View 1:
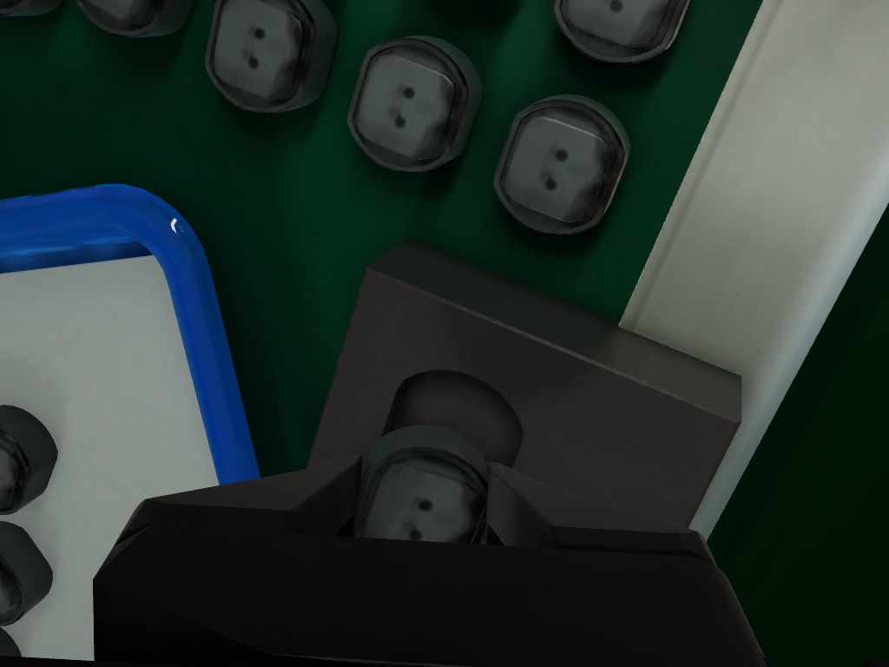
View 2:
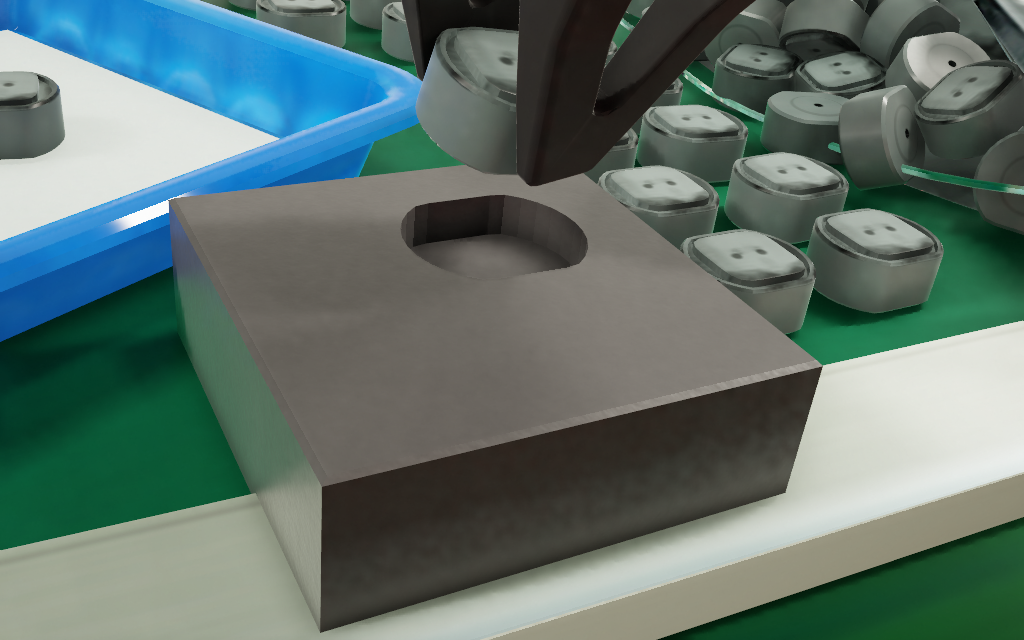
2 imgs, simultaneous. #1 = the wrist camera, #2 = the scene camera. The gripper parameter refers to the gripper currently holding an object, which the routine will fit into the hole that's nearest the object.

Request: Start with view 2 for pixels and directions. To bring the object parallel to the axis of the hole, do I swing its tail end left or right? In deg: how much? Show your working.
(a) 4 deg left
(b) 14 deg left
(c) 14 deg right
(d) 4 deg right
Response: Leading end at (495, 135)
10 mm back along its center line: (515, 83)
If it were straight, that would be at (501, 76)
The difference has a component of 15.1 px right
At about 6.27 px/mm, that's 15.1 / 6.27 = 2.4 mm
Its tail end leans asin(2.4 / 10) = 14° that way, so its leading end points left
Final answer: b
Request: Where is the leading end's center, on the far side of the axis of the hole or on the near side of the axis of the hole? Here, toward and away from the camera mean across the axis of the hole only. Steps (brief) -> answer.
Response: View 2: leading end at (495, 135), hole at (494, 234)
View 1: leading end at (422, 489), hole at (449, 441)
Let g be the gap along the axis, d the offset away from view 2's camera, and s the offset to the right in view 2
s ≈ -1.5 mm
In view 2 it looks 16.2 mm out along the axis: 0.89 g + 0.45 d = 16.2
In view 1 it looks 0.8 mm across the axis (right is positive): -0.95 d + 0.3 s = 0.8
Solving: g = 18.9 mm, d = -1.3 mm
Final answer: near side
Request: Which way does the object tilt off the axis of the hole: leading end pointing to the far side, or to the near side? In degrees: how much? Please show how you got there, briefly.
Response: If it were straight, the object would be seen about 68° from end-on
It's seen about 61° from end-on
Its tail end leans 68 - 61 = 7° to the near side, so its leading end points to the far side
Final answer: 7 deg to the far side
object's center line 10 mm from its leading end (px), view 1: (421, 511)
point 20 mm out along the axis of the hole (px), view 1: (422, 483)
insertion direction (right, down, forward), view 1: [0.27, -0.31, 0.91]
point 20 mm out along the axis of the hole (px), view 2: (505, 126)
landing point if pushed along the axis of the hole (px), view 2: (485, 236)
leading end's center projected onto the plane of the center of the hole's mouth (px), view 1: (448, 449)
